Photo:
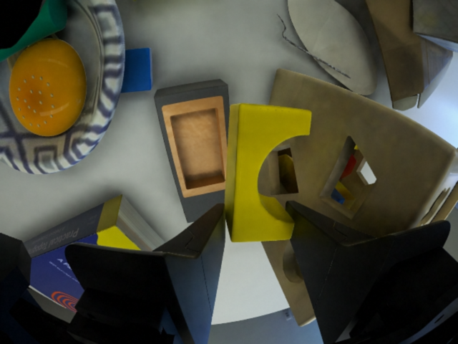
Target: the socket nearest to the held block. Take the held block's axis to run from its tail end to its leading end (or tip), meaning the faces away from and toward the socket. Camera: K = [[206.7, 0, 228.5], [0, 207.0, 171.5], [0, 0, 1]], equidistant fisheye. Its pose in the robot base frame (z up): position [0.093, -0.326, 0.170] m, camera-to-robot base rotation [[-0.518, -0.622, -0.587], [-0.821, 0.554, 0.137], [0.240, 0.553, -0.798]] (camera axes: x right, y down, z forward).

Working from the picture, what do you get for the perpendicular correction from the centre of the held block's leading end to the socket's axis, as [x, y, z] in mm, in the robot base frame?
[0.8, 28.3, 0.0]
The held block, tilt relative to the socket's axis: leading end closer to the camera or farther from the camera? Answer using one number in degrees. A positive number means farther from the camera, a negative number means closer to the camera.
18
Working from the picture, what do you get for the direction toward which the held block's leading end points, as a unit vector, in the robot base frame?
[-0.30, 0.05, -0.95]
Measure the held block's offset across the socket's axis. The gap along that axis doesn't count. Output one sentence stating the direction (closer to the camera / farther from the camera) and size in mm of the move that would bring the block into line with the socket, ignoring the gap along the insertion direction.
Move it 6 mm farther from the camera.
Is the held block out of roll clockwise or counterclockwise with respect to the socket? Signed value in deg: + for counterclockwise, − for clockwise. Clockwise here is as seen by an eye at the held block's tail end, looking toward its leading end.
-11
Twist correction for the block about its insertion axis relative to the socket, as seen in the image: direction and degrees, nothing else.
counterclockwise 11°
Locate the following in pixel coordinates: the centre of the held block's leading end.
(253, 163)
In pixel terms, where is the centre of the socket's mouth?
(200, 152)
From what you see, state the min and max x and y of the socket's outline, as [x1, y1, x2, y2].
[169, 107, 225, 189]
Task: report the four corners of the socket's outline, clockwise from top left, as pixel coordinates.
(169, 116), (217, 107), (225, 181), (186, 189)
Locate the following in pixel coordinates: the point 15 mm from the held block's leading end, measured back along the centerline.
(260, 171)
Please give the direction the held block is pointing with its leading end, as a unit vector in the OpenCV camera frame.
[-0.11, -0.31, 0.94]
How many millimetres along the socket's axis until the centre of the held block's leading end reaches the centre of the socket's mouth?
44 mm
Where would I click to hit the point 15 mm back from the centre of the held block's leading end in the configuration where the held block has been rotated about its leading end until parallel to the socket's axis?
(264, 179)
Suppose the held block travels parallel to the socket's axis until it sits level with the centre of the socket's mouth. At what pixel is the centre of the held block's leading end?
(232, 130)
